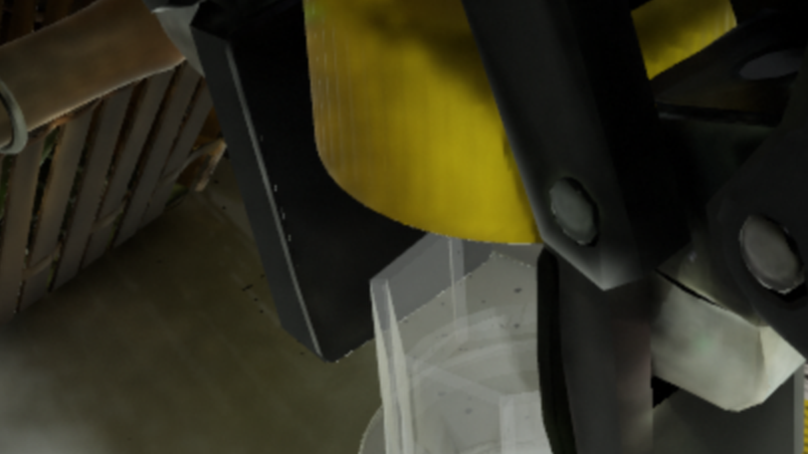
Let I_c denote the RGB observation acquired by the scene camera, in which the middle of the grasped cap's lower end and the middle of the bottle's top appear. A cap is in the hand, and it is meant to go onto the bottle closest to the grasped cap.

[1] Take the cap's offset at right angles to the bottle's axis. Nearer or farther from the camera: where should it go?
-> nearer
